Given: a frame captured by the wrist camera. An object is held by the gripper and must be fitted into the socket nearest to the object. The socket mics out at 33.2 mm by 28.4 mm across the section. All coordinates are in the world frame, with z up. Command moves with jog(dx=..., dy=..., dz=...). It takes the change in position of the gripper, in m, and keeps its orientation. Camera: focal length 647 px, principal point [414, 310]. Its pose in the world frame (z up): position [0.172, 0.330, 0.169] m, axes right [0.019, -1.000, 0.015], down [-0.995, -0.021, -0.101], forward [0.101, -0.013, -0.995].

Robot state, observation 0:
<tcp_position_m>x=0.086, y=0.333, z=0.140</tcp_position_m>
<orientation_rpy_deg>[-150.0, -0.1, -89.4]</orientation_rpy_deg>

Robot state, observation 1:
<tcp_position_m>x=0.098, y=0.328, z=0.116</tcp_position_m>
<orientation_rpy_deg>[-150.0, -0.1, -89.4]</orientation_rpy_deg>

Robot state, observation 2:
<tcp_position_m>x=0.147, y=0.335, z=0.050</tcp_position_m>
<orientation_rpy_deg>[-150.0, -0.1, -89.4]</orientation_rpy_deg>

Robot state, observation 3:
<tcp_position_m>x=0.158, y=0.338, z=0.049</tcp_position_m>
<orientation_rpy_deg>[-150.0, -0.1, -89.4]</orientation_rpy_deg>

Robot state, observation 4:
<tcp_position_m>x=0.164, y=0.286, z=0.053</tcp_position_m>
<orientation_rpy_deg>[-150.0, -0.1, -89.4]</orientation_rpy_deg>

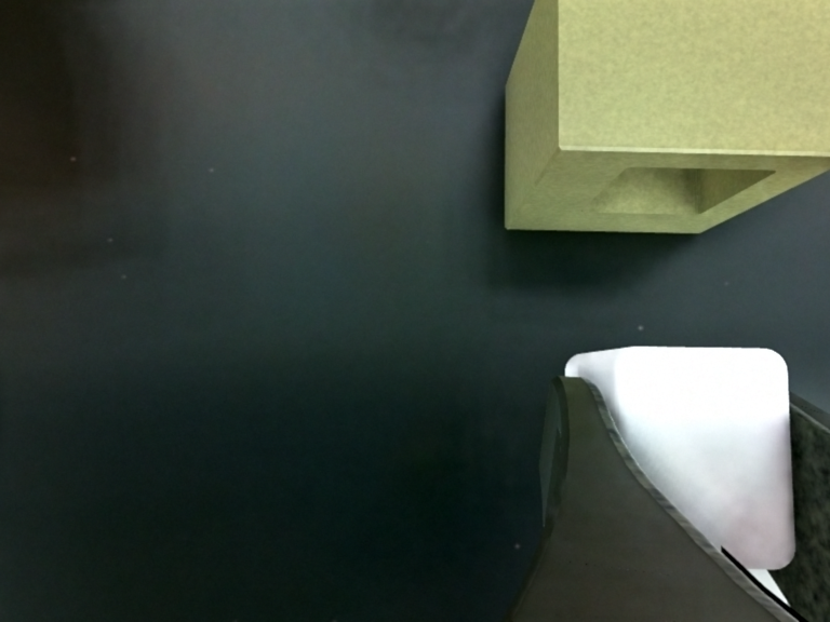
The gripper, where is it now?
x=0.164, y=0.286, z=0.053
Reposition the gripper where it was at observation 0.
jog(dx=-0.078, dy=0.047, dz=0.087)
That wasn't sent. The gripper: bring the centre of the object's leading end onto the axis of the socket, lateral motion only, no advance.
jog(dx=0.000, dy=-0.010, dz=-0.021)
